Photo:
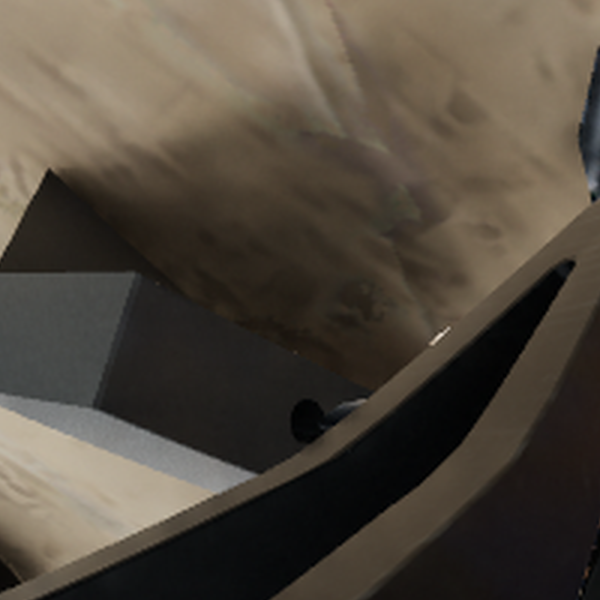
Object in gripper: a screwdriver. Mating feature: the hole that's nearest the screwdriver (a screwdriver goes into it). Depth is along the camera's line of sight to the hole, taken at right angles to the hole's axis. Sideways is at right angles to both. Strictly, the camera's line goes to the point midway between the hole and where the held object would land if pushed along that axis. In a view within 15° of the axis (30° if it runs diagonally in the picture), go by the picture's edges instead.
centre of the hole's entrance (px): [307, 422]
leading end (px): [322, 422]
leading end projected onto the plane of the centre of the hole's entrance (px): [308, 421]
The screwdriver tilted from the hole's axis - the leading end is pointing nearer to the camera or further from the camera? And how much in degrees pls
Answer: Hard to tell from this view: somewhere between 11° further and 41° further. I'd look again from closer, or from another side.
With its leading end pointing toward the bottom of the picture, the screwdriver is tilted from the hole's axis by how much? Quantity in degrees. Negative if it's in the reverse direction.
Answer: 6
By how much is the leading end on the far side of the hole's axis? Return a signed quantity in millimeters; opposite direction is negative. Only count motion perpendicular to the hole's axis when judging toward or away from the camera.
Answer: 0.0
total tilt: 21°
